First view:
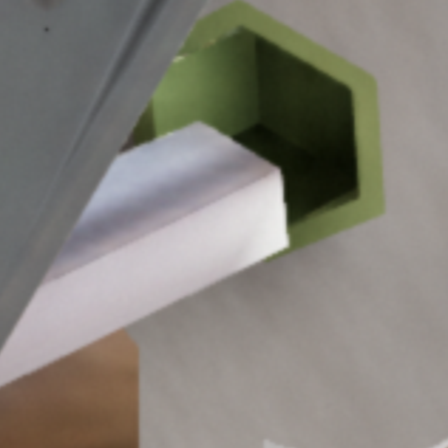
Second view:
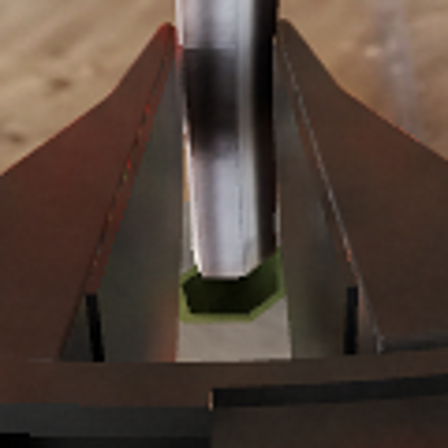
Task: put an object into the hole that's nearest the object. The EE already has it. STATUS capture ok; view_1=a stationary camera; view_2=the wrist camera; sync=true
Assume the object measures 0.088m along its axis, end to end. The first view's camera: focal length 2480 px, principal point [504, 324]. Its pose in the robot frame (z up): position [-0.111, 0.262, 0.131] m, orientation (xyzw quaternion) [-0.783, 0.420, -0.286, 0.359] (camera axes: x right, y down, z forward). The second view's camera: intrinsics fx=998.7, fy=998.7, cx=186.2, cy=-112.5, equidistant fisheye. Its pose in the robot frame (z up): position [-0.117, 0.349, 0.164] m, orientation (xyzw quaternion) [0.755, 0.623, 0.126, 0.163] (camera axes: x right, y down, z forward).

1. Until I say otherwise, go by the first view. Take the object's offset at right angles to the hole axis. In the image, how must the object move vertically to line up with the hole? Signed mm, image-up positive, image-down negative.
+2.3 mm
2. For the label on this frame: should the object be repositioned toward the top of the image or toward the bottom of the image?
Top
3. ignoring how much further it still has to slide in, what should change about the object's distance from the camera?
make it closer
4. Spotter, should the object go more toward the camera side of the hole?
Yes
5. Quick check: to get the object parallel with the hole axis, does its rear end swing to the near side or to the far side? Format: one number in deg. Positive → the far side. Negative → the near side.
3.1
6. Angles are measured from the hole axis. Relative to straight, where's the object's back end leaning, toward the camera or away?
It's leaning toward the camera.
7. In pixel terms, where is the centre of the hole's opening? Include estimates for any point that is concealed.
[252, 133]
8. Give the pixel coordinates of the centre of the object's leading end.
[217, 192]
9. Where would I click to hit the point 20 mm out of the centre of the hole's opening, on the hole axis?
[21, 249]
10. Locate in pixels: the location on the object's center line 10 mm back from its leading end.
[107, 241]
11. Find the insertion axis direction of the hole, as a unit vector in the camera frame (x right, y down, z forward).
[0.60, -0.39, 0.70]
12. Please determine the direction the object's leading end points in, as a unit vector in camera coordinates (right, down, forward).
[0.58, -0.34, 0.74]
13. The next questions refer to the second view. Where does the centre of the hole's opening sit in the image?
[235, 283]
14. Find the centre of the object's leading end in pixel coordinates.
[235, 258]
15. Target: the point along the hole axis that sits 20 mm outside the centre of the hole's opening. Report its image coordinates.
[232, 195]
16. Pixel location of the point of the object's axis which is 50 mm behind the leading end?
[223, 16]
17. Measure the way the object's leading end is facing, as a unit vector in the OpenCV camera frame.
[0.06, 0.88, 0.46]
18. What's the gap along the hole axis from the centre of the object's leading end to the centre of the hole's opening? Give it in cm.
0.28 cm
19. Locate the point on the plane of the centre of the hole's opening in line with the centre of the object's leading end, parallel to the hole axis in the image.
[235, 269]
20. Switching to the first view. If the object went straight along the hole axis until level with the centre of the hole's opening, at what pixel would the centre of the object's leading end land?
[246, 177]
